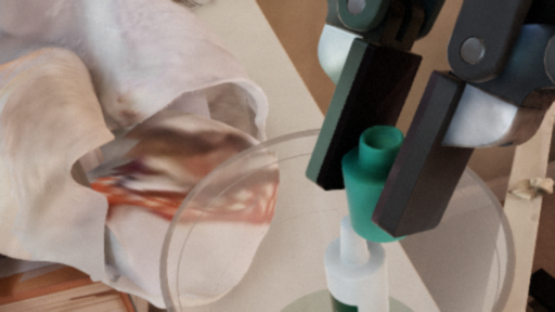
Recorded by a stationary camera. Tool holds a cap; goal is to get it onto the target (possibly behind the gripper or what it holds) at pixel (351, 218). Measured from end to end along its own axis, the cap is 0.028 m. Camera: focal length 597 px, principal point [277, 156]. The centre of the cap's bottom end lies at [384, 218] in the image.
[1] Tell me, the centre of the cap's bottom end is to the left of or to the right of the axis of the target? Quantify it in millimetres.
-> 8.9 mm right
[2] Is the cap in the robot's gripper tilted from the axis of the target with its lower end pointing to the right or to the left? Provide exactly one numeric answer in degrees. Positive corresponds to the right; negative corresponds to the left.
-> 0.3
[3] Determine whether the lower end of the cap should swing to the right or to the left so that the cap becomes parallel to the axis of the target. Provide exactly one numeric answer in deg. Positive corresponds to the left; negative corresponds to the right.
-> 0.3
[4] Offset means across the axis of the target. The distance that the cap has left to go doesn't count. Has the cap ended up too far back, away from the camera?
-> No
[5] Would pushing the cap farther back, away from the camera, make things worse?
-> No
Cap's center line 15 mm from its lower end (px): [383, 176]
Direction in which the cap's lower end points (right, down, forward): [0.14, 0.76, 0.64]
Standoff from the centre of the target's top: 2.9 mm
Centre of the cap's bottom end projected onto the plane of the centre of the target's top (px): [384, 226]
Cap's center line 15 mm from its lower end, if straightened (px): [383, 176]
